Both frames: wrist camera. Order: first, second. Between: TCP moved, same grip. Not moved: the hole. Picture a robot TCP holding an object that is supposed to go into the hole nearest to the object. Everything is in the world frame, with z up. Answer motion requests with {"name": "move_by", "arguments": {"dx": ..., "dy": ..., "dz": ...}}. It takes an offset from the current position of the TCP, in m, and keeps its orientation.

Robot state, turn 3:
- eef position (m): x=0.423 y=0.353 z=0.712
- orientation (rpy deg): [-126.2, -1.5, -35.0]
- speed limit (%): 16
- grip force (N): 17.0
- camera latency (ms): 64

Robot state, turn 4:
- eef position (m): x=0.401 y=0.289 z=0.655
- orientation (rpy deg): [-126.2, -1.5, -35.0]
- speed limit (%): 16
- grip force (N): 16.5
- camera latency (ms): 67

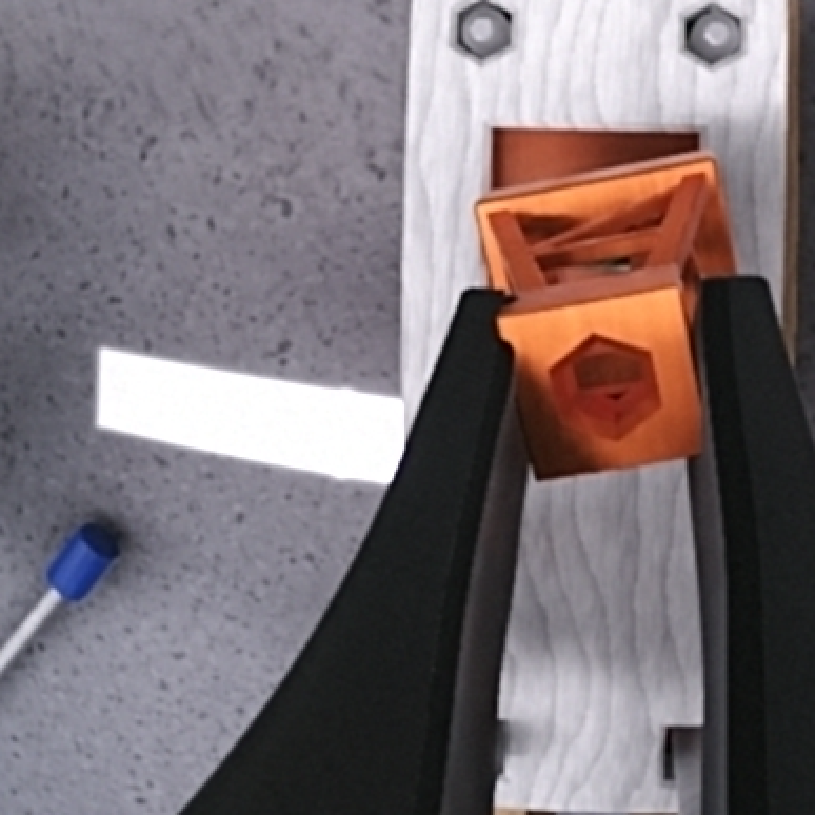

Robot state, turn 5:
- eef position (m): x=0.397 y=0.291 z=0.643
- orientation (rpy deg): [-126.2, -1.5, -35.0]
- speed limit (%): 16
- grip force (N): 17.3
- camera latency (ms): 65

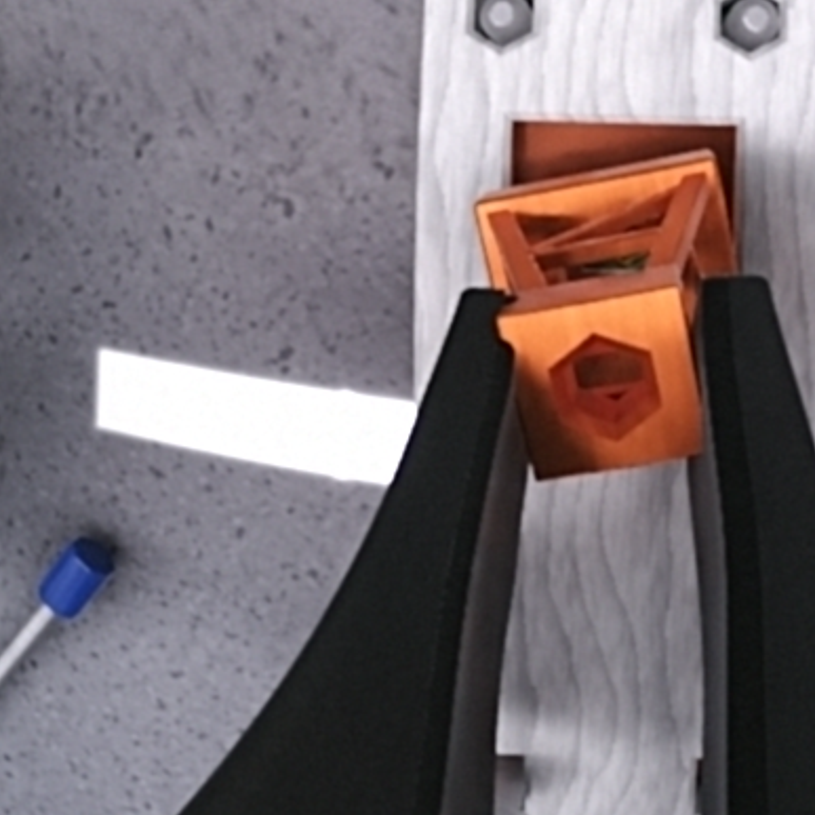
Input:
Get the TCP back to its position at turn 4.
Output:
{"name": "move_by", "arguments": {"dx": 0.004, "dy": -0.002, "dz": 0.012}}
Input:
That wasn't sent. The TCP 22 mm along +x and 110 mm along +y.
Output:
{"name": "move_by", "arguments": {"dx": 0.022, "dy": 0.110, "dz": 0.000}}
